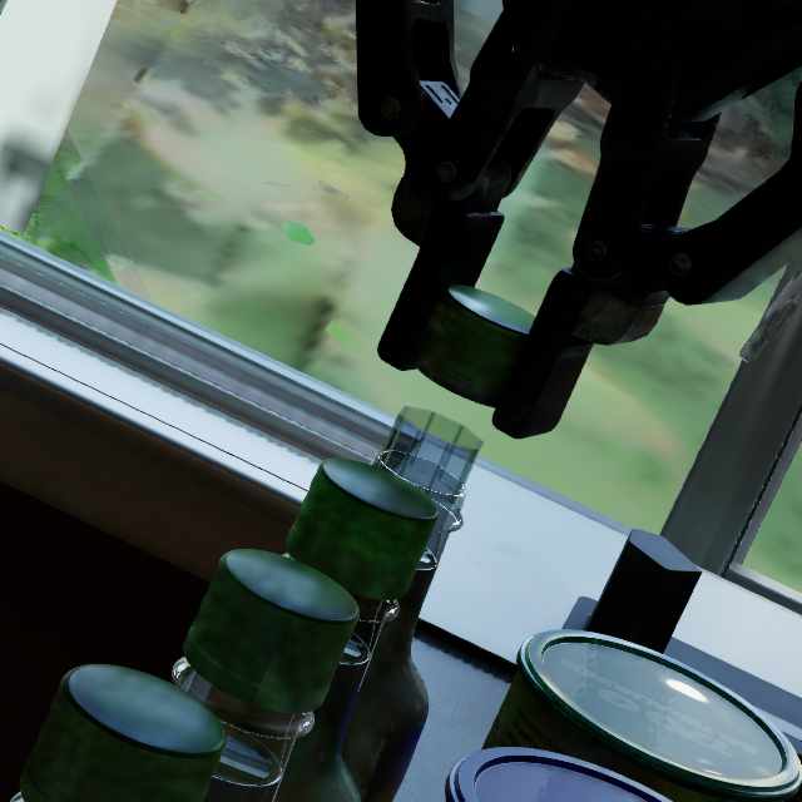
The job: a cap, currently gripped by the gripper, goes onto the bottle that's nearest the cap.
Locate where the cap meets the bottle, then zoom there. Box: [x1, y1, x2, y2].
[380, 290, 610, 520]
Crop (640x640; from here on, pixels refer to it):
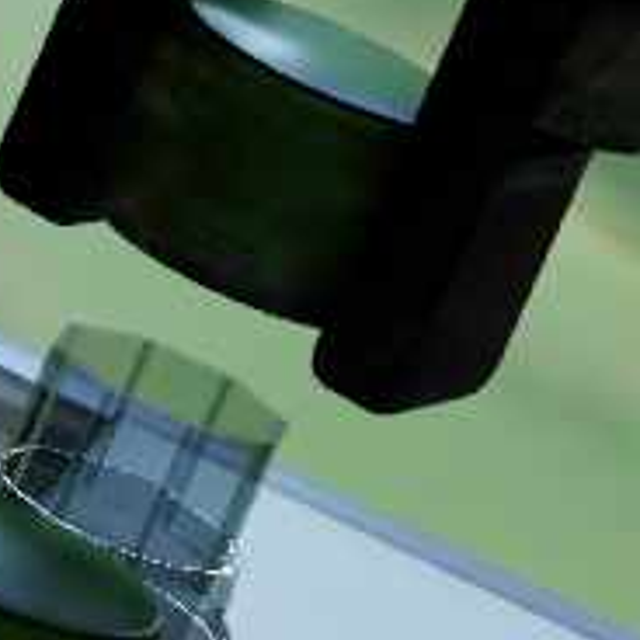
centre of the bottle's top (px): (171, 383)
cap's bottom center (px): (238, 257)
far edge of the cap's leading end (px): (255, 220)
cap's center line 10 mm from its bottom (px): (289, 144)
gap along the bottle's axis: 11 mm
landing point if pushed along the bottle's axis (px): (184, 381)
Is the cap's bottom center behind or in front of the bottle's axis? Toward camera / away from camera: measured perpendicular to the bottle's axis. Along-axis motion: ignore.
behind
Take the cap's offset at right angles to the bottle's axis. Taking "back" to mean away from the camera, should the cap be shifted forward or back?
forward
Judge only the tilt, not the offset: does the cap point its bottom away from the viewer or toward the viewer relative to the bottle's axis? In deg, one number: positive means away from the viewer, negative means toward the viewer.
0
